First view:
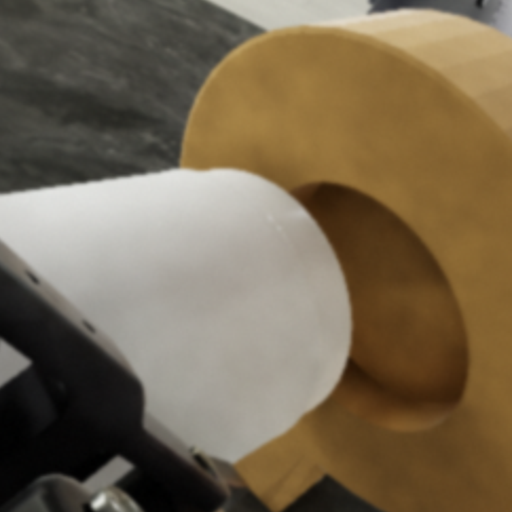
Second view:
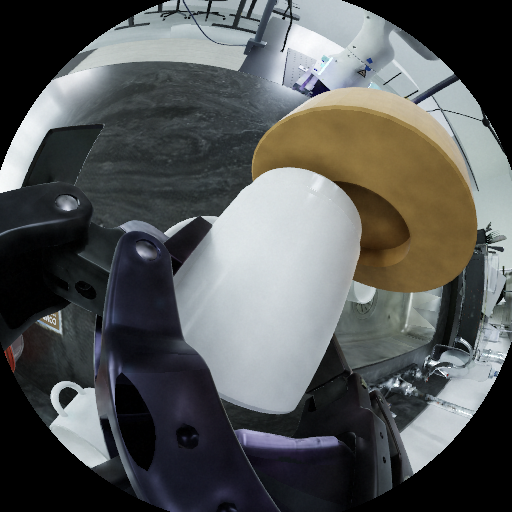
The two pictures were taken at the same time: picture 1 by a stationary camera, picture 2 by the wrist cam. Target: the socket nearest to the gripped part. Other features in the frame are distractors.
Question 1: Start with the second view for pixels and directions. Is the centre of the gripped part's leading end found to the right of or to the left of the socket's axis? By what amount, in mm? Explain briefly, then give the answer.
Leading end at (302, 218), socket at (351, 231)
Gap along the axis ≈ 9.4 mm
Pushed straight in, it lands at (310, 207)
Its miss has a component of 48.2 px to the left
Scale that way ≈ 1.72 px/mm
Offset = 48.2 / 1.72 = 28.0 mm
Answer: Left, 28.0 mm
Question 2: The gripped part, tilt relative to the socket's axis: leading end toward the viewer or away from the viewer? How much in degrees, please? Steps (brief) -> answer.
If it were straight, the gripped part would be seen about 60° from end-on
It's seen about 49° from end-on
Its tail end leans 60 - 49 = 11° toward the viewer, so its leading end points away from the viewer
Answer: Away, 11 deg
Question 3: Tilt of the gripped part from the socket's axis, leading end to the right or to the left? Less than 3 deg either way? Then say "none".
Left
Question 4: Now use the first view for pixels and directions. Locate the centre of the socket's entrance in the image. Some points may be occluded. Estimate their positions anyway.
(356, 314)
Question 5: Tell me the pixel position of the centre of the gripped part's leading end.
(253, 295)
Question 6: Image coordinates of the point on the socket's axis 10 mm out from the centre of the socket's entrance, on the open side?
(328, 331)
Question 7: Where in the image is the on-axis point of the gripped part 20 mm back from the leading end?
(191, 318)
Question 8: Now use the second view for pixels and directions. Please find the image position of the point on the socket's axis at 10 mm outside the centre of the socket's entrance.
(345, 244)
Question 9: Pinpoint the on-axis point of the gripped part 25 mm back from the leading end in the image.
(284, 252)
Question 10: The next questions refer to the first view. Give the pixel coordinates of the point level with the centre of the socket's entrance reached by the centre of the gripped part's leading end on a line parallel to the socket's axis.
(280, 282)
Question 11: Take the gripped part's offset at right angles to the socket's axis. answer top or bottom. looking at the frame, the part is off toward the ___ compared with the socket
top
